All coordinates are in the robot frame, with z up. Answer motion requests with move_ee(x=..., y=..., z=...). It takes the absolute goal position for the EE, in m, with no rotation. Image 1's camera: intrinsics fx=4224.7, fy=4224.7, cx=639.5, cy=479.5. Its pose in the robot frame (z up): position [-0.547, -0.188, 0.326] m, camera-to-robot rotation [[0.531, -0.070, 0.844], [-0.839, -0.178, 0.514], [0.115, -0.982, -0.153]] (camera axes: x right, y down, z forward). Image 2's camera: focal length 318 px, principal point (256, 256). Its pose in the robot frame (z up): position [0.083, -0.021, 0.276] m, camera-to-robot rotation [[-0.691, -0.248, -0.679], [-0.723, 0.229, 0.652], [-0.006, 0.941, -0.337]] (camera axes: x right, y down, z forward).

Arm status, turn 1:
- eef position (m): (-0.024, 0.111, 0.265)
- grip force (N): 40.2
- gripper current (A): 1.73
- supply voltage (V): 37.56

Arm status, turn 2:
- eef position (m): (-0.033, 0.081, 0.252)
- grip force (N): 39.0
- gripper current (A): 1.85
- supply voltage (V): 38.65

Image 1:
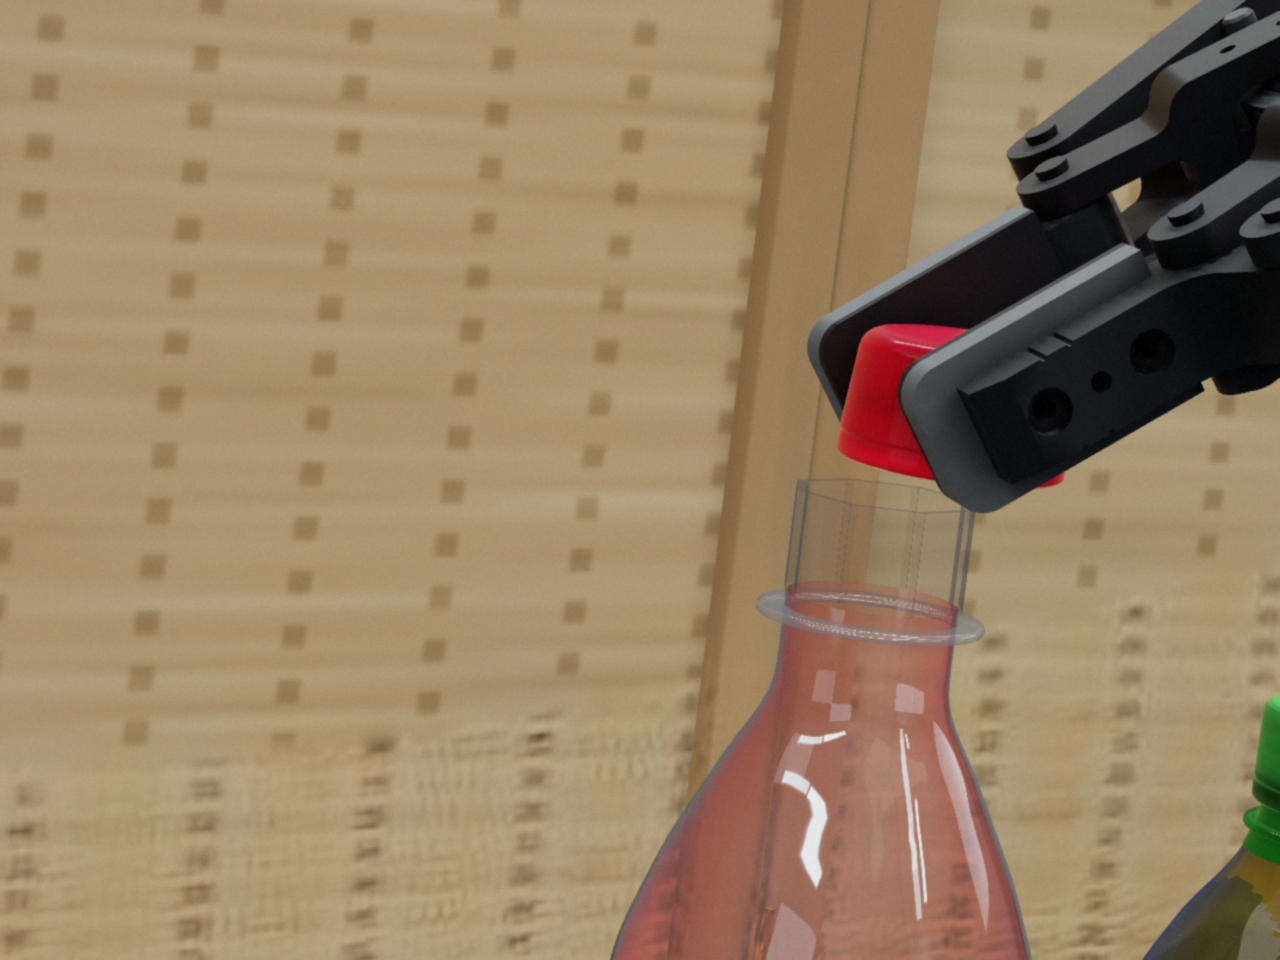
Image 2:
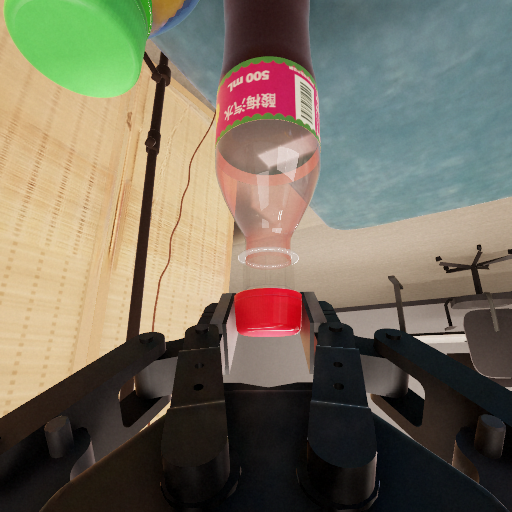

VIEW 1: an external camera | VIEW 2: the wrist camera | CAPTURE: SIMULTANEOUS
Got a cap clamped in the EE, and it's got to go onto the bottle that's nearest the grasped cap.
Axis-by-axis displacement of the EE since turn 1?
(-0.009, -0.030, -0.013)
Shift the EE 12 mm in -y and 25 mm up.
move_ee(x=-0.033, y=0.069, z=0.277)
